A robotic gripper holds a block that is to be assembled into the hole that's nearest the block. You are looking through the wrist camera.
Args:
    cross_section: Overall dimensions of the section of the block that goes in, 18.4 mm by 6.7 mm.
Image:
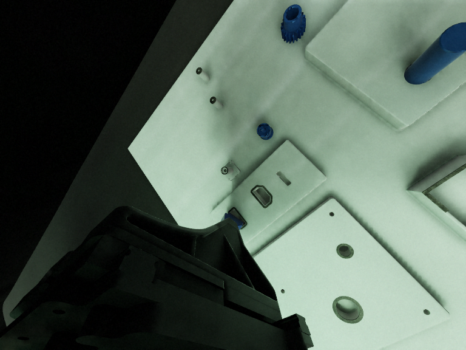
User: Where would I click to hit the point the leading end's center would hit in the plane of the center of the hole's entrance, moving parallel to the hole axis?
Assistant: (235, 219)
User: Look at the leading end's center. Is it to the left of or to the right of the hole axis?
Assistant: Left
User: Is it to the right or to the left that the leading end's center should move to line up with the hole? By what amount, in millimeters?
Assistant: Right, 2.1 mm
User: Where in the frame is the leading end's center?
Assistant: (234, 219)
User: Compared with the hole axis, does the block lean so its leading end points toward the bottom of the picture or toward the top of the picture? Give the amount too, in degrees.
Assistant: Unclear from this view: somewhere between 10 degrees up and 22 degrees down. I'd look again from closer, or from another side.
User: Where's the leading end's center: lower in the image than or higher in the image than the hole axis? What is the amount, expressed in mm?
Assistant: Lower, 1.6 mm
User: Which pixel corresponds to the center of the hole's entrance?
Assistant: (237, 218)
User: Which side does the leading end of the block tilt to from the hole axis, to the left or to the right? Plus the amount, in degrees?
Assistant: Can't tell exactly from this view: somewhere between 23 degrees left and 9 degrees right. I'd look again from closer, or from another side.
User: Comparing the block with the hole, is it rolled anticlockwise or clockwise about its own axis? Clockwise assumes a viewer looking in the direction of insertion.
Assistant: Anticlockwise
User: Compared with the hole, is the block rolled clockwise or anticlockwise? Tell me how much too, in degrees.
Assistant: Anticlockwise, 17 degrees
